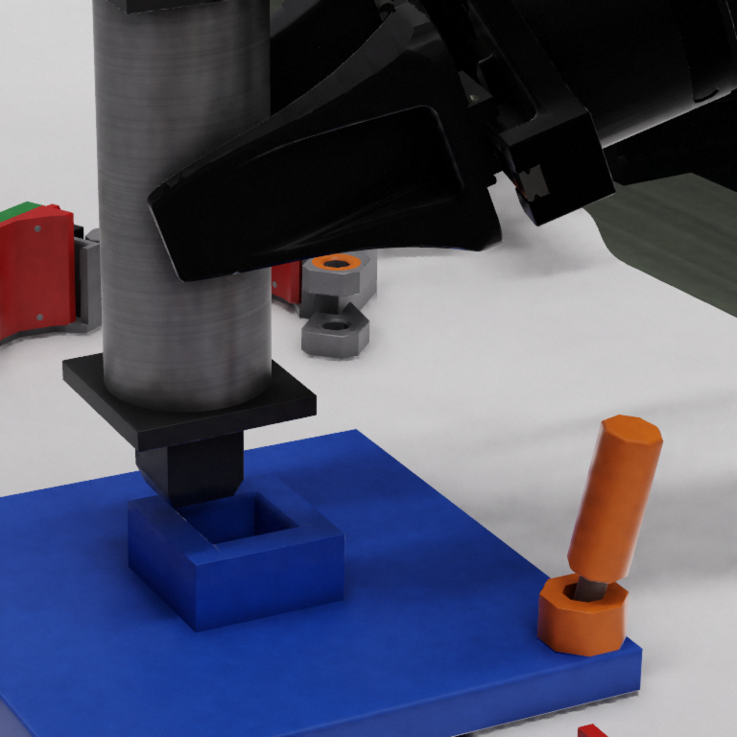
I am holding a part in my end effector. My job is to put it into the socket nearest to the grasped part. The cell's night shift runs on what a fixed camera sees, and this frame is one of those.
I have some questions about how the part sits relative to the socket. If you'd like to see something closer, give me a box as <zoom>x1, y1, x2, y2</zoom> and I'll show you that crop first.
<zoom>0, 220, 390, 610</zoom>
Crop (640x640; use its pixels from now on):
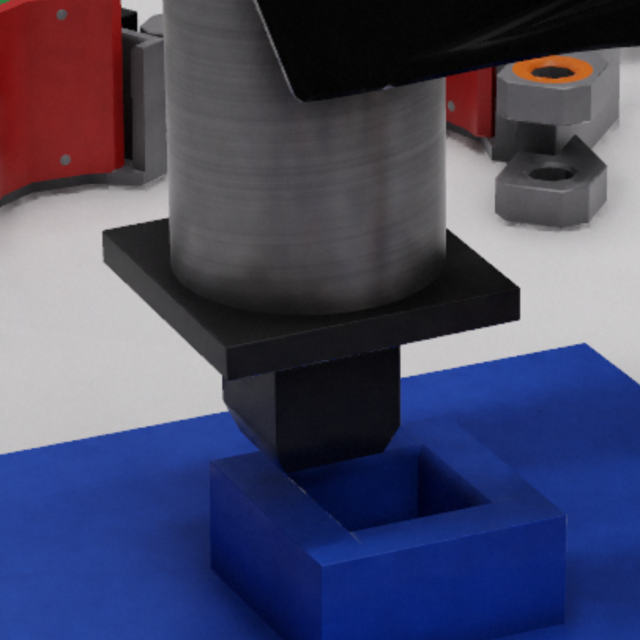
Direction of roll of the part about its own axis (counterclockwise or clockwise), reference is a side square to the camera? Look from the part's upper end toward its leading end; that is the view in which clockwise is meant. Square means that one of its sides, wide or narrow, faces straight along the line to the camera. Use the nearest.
Counterclockwise
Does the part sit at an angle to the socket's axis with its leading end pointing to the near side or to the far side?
Far side
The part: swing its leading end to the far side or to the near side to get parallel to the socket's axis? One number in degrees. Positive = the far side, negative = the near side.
-2
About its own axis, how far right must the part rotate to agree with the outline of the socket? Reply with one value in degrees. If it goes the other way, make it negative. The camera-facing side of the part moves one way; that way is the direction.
1
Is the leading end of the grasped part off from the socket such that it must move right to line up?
Yes
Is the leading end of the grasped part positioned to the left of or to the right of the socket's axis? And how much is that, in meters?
Left, 0.0110 m
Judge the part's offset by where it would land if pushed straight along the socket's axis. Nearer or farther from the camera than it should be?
nearer
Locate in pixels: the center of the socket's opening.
[386, 486]
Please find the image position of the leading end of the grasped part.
[311, 442]
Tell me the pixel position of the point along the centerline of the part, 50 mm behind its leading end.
[306, 130]
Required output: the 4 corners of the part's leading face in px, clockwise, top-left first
[235, 431], [340, 408], [389, 454], [282, 477]
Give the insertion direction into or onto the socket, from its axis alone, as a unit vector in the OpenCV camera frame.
[-0.02, 0.93, 0.38]
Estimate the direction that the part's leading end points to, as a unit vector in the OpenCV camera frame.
[-0.01, 0.92, 0.40]
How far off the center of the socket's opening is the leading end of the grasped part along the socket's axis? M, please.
0.0076 m
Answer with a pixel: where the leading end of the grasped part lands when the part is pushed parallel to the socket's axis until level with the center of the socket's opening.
[312, 489]
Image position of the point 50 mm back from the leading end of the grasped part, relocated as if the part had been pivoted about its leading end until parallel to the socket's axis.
[311, 127]
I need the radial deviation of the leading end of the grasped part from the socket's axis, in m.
0.0111 m
